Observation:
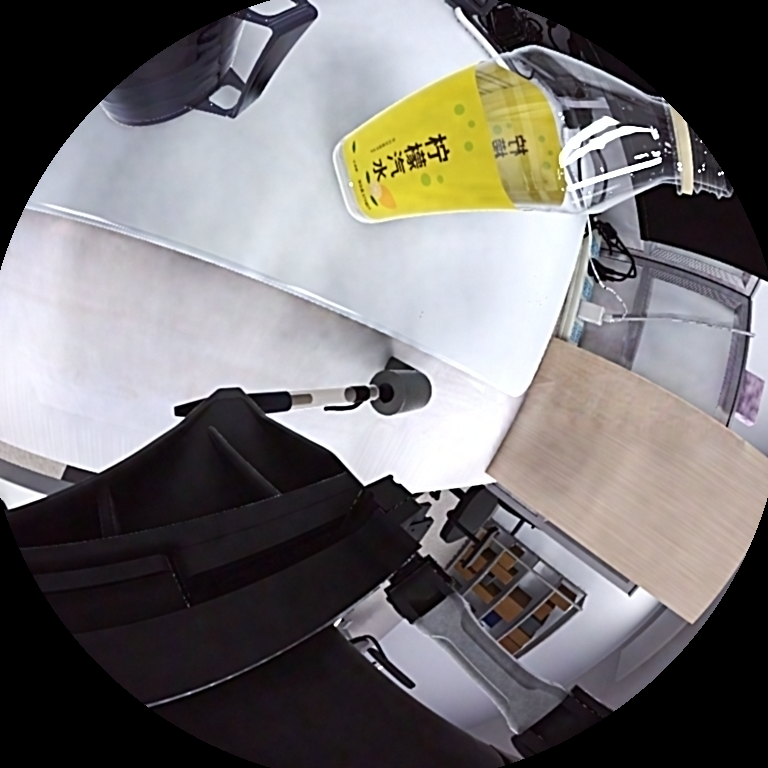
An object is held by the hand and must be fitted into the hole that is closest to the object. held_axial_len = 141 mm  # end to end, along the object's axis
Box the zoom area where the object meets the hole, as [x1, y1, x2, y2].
[320, 340, 420, 440]
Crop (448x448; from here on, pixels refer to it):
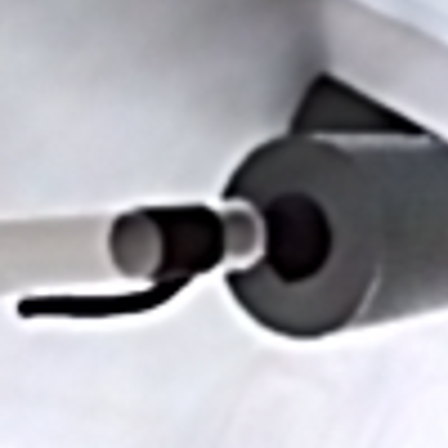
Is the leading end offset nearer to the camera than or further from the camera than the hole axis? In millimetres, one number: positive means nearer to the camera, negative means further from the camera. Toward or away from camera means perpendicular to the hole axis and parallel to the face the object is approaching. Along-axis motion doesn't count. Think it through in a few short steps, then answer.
Leading end at [278, 230], hole at [293, 238]
Gap along the axis ≈ 0.5 mm
Pushed straight in, it lands at [280, 230]
Its miss has a component of 12.8 px further from the camera
Scale that way ≈ 4.91 px/mm
Offset = 12.8 / 4.91 = 2.6 mm
=> -2.6
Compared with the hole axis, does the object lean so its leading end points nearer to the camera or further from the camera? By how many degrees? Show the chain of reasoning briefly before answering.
If it were straight, the object would be seen about 37° from end-on
It's seen about 38° from end-on
Its tail end leans 38 - 37 = 1° further from the camera, so its leading end points nearer to the camera
=> Nearer, 1°
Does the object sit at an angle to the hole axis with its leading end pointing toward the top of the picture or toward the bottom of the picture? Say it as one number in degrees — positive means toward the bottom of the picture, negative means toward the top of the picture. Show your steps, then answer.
Leading end at [278, 230]
50 mm back along its center line: [51, 252]
If it were straight, that would be at [56, 250]
The difference has a component of 1.2 px toward the bottom of the picture
At about 7.47 px/mm, that's 1.2 / 7.47 = 0.2 mm
Its tail end leans asin(0.2 / 50) = 0° that way
=> 0
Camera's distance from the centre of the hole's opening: 20.2 cm
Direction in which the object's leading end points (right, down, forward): [0.60, -0.04, 0.80]
